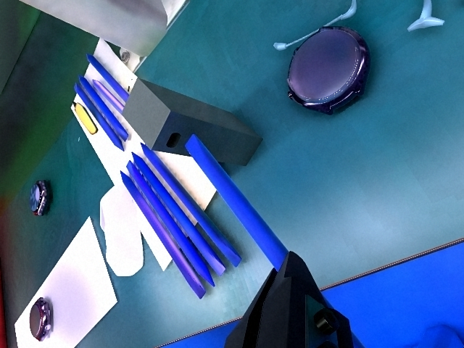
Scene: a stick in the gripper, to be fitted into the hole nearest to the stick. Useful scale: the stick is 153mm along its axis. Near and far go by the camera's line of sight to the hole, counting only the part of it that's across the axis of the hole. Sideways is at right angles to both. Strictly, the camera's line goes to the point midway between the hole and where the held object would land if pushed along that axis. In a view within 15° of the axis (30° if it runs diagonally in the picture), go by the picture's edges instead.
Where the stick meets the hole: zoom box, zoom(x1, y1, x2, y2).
zoom(140, 100, 240, 200)
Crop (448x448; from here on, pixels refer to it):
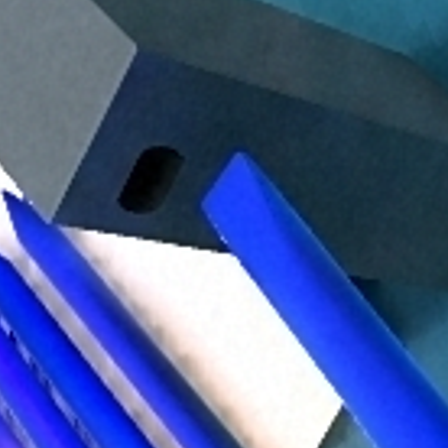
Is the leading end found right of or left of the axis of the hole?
Right
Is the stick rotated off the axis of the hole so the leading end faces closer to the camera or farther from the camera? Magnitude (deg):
Closer, 5 degrees
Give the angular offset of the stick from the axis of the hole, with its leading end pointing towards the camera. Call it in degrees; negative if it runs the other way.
5
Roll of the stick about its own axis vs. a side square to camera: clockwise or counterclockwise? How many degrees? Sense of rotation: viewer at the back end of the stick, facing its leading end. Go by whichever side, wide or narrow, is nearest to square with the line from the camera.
Counterclockwise, 27 degrees
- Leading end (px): (221, 177)
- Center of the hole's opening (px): (151, 180)
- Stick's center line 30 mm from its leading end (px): (363, 361)
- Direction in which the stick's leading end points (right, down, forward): [-0.55, -0.68, 0.48]
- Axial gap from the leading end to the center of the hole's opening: 7 mm
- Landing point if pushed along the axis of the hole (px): (189, 144)
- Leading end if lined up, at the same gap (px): (182, 214)
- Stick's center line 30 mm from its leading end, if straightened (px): (374, 334)
